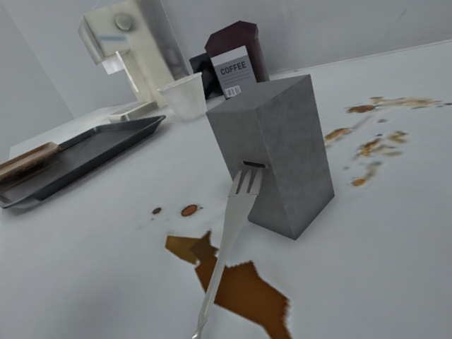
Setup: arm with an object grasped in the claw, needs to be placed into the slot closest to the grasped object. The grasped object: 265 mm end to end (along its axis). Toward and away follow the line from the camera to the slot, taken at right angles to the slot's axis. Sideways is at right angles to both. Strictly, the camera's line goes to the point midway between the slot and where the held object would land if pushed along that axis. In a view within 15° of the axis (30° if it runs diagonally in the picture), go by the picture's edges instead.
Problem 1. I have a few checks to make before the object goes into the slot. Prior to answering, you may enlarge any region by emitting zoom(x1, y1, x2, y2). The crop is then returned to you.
zoom(90, 110, 280, 300)
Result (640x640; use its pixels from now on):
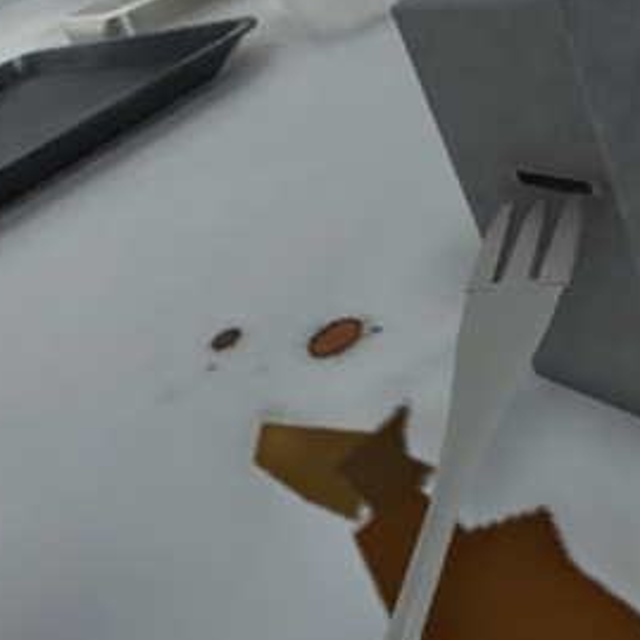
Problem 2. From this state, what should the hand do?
Tilt the object's back end 24° toward the top of the picture and 15° further from the camera, pivoting on its leading end. Move the object 1 mm toward the top of the picture and 1 mm further from the camera. Then push it straight in.
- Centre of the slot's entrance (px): (553, 183)
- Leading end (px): (542, 203)
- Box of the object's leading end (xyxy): [501, 194, 585, 212]
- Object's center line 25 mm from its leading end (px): (498, 334)
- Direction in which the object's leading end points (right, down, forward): [0.29, -0.70, 0.65]
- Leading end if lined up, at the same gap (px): (532, 200)
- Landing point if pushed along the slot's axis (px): (562, 187)
